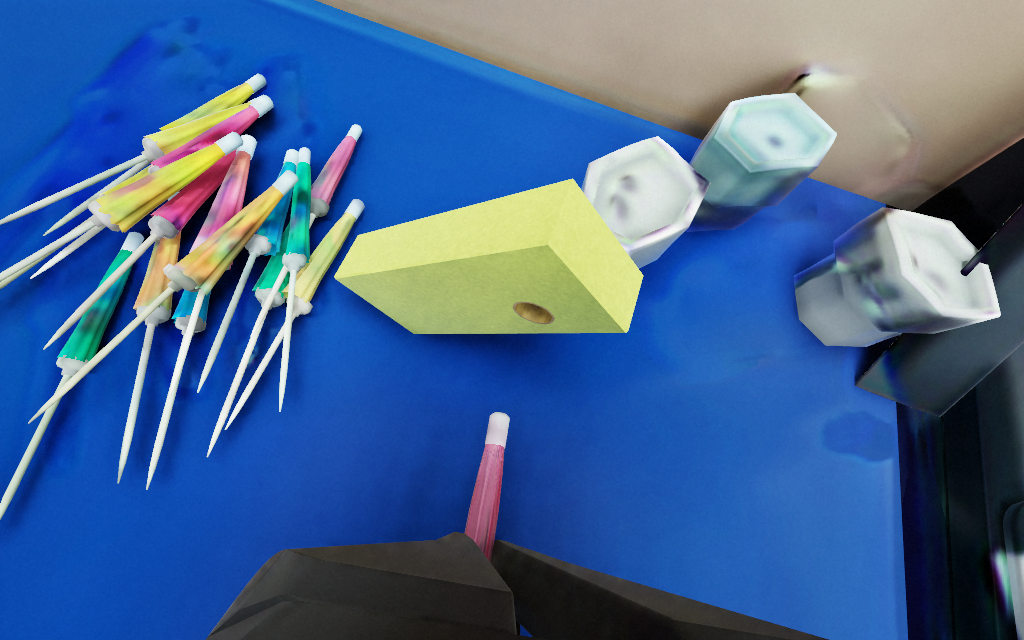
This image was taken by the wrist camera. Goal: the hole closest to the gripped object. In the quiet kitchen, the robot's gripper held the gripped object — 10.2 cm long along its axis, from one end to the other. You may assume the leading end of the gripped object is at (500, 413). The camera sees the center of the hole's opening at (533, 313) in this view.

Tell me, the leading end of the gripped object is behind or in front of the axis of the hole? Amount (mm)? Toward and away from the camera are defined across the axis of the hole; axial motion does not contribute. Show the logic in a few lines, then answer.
Leading end at (500, 413), hole at (533, 313)
Gap along the axis ≈ 29.1 mm
Pushed straight in, it lands at (536, 314)
Its miss has a component of 0.3 px toward the viewer
Scale that way ≈ 1.54 px/mm
Offset = 0.3 / 1.54 = 0.2 mm
Final answer: in front, 0.2 mm

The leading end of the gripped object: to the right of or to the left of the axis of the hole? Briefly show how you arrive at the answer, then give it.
Leading end at (500, 413), hole at (533, 313)
Gap along the axis ≈ 29.1 mm
Pushed straight in, it lands at (536, 314)
Its miss has a component of 3.5 px to the right
Scale that way ≈ 3.66 px/mm
Offset = 3.5 / 3.66 = 1.0 mm
Final answer: right

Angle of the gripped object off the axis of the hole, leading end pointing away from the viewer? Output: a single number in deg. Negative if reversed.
4

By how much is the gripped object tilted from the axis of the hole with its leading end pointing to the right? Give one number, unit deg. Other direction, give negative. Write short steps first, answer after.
Leading end at (500, 413)
20 mm back along its center line: (486, 496)
If it were straight, that would be at (471, 493)
The difference has a component of 14.8 px to the right
At about 4.31 px/mm, that's 14.8 / 4.31 = 3.4 mm
Its tail end leans asin(3.4 / 20) = 10° that way, so its leading end points to the left
Final answer: -10
